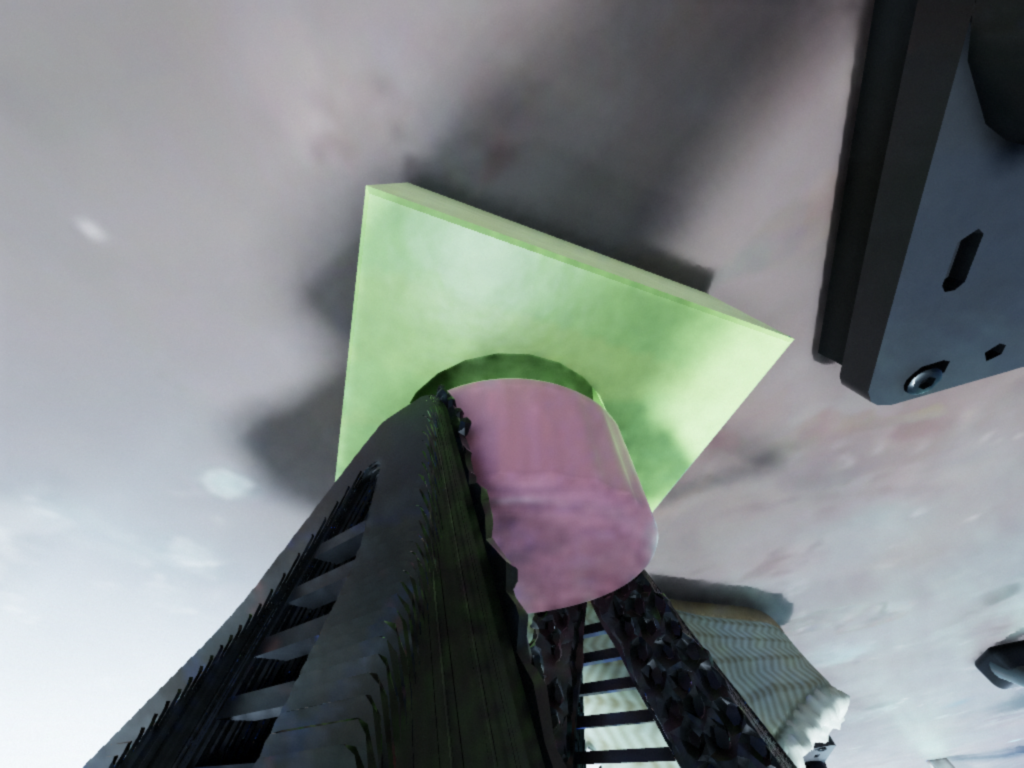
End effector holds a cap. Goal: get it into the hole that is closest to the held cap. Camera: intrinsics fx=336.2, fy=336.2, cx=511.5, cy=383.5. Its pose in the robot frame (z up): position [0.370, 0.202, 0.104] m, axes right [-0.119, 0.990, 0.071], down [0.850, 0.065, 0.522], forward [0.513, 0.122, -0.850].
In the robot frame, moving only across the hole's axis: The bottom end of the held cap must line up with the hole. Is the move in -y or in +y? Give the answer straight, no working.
+y
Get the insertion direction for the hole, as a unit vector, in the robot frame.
[0.00, 0.00, -1.00]
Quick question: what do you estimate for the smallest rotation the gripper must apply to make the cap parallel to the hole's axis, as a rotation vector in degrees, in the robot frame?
[0, -10, 0]
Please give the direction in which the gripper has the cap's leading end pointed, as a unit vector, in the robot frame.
[-0.17, 0.00, -0.99]
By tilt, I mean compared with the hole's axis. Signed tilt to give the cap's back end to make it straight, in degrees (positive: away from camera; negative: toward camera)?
-9°
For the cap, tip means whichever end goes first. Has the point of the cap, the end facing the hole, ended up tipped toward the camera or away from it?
Toward the camera
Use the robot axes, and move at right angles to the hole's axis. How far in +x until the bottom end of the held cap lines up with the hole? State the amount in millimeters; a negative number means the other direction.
3.4
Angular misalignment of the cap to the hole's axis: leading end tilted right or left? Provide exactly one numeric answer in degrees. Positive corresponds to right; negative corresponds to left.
1
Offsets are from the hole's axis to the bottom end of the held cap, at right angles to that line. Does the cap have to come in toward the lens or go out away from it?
out
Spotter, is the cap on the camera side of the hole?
Yes
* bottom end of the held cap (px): (506,458)
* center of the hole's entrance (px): (506,447)
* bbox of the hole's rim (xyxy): [398, 353, 609, 514]
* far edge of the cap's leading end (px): (511,512)
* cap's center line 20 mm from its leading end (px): (511,543)
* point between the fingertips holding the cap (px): (509,471)
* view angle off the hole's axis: 42°
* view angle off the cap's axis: 54°
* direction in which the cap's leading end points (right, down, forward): [-0.05, -0.66, 0.75]
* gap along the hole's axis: 7.7 mm
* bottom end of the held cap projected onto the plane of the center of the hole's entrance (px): (505,437)
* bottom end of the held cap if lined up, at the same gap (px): (508,468)
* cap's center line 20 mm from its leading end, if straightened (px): (512,533)
